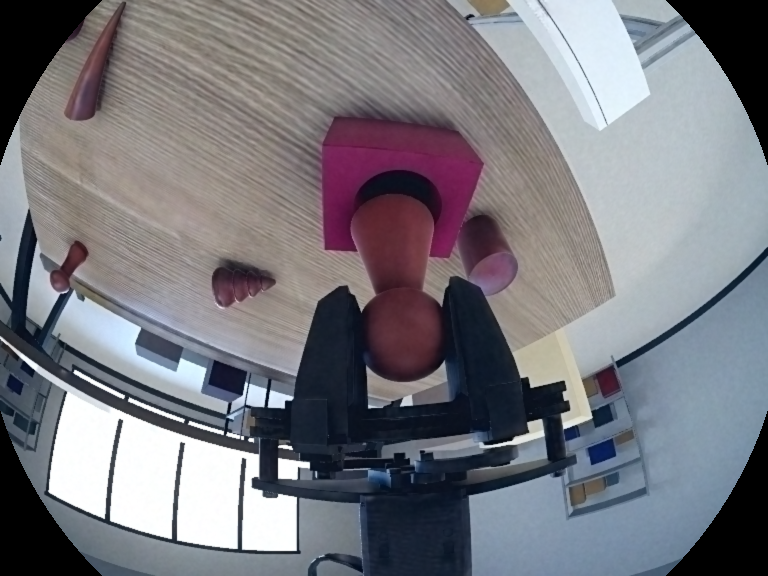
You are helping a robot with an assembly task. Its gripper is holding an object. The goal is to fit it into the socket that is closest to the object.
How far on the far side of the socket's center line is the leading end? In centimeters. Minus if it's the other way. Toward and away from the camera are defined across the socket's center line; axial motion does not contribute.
0.8

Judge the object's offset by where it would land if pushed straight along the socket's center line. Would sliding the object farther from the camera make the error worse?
Yes

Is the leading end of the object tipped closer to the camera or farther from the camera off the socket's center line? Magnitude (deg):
Closer, 1.0°

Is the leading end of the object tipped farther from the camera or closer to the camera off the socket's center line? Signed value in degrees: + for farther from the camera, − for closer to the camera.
-1.0

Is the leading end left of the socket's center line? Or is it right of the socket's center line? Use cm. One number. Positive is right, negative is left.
-0.3

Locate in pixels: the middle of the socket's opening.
(397, 209)

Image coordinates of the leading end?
(392, 227)

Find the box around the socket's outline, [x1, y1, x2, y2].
[353, 170, 441, 243]

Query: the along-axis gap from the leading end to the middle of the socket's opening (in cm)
0.3 cm

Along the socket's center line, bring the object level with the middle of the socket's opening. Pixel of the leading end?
(392, 224)

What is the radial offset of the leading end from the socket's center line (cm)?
0.9 cm
